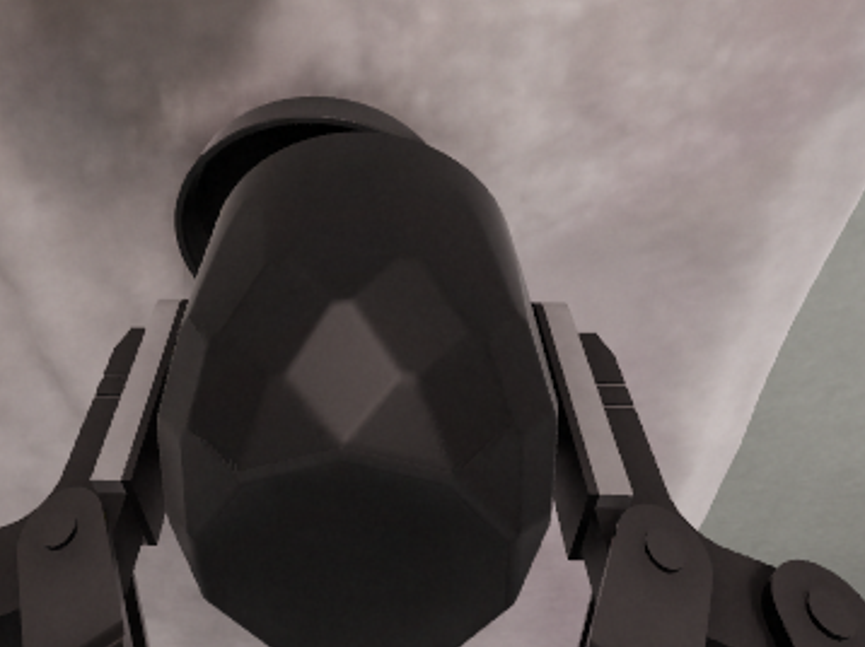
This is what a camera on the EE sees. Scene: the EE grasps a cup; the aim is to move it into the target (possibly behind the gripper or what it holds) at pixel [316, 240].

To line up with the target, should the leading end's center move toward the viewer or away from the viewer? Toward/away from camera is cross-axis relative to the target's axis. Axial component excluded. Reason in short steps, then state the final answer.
Leading end at [360, 265], target at [316, 240]
Gap along the axis ≈ 18.6 mm
Pushed straight in, it lands at [362, 216]
Its miss has a component of 27.3 px toward the viewer
Scale that way ≈ 2.73 px/mm
Offset = 27.3 / 2.73 = 10.0 mm
=> away

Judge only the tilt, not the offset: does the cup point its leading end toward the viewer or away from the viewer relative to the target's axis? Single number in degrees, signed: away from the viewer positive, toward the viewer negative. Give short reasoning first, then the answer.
Leading end at [360, 265]
50 mm back along its center line: [355, 457]
If it were straight, that would be at [354, 475]
The difference has a component of 16.8 px toward the viewer
At about 3.44 px/mm, that's 16.8 / 3.44 = 4.9 mm
Its back end leans asin(4.9 / 50) = 6° that way, so its leading end points away from the viewer
=> 6

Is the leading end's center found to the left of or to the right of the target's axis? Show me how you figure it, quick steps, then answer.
Leading end at [360, 265], target at [316, 240]
Gap along the axis ≈ 18.6 mm
Pushed straight in, it lands at [362, 216]
Its miss has a component of 43.8 px to the right
Scale that way ≈ 3.52 px/mm
Offset = 43.8 / 3.52 = 12.4 mm
=> right
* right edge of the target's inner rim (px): [452, 251]
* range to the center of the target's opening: 17.7 cm
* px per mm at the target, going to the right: 3.5
